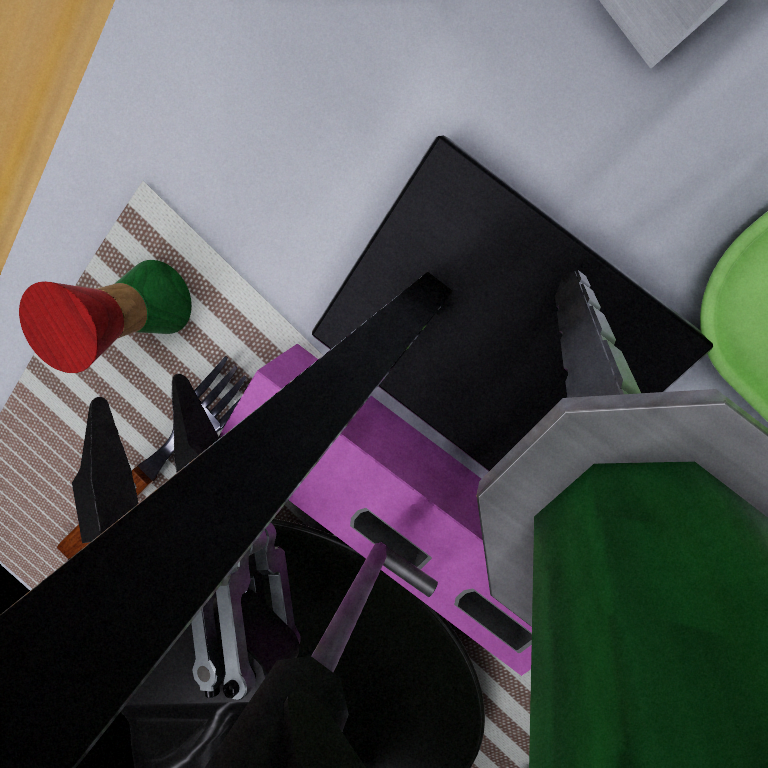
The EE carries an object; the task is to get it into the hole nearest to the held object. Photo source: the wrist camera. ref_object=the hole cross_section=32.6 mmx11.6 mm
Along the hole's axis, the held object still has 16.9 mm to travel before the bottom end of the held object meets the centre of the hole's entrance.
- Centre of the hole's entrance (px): (388, 540)
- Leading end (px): (404, 565)
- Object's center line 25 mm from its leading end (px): (394, 593)
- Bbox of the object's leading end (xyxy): [372, 541, 436, 590]
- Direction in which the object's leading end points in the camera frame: [0.17, -0.03, 0.99]
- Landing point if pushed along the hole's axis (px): (414, 537)
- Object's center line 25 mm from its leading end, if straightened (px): (386, 615)
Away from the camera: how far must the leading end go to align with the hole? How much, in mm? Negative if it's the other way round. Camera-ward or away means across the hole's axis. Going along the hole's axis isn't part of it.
+6.5
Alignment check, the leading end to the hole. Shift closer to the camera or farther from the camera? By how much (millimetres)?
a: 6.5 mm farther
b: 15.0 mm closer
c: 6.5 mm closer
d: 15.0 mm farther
a
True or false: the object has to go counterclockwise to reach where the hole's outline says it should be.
False.
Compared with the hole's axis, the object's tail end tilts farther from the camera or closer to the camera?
Closer
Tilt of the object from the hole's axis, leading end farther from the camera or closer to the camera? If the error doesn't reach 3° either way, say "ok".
Farther
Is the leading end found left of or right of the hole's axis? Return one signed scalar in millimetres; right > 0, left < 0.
+9.1
